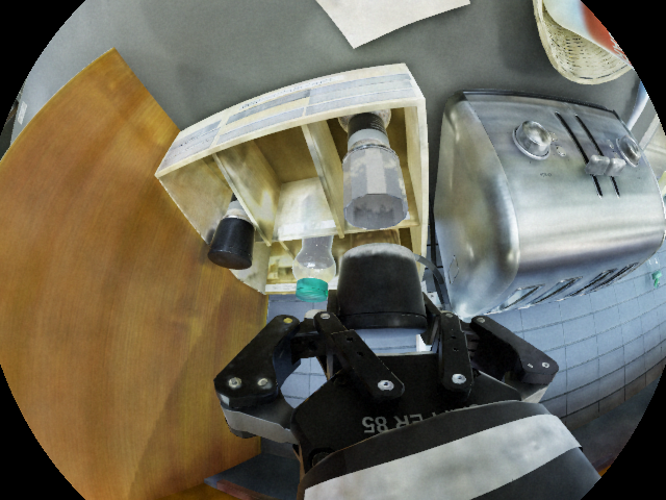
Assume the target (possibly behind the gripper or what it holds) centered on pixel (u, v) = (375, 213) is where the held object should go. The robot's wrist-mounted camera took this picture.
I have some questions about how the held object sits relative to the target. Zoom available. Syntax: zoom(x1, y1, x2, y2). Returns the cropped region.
zoom(250, 160, 460, 370)
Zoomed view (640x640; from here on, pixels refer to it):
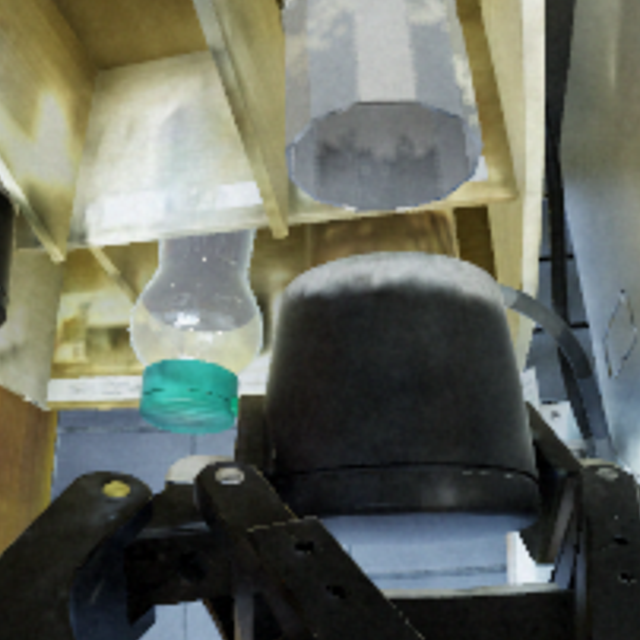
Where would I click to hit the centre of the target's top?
(383, 162)
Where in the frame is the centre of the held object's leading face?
(390, 301)
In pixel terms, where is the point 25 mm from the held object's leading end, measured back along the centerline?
(392, 408)
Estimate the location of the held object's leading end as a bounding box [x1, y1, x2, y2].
[280, 249, 500, 341]
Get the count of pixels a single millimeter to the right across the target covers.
4.0
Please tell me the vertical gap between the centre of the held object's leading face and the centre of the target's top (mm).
36.3
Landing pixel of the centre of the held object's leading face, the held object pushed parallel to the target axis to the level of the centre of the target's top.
(381, 167)
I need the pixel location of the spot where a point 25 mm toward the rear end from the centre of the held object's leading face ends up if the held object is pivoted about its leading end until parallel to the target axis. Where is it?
(395, 408)
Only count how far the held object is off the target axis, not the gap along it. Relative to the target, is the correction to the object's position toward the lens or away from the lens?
Toward the lens
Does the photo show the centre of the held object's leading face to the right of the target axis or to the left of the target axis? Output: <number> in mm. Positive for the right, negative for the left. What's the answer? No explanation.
-0.6
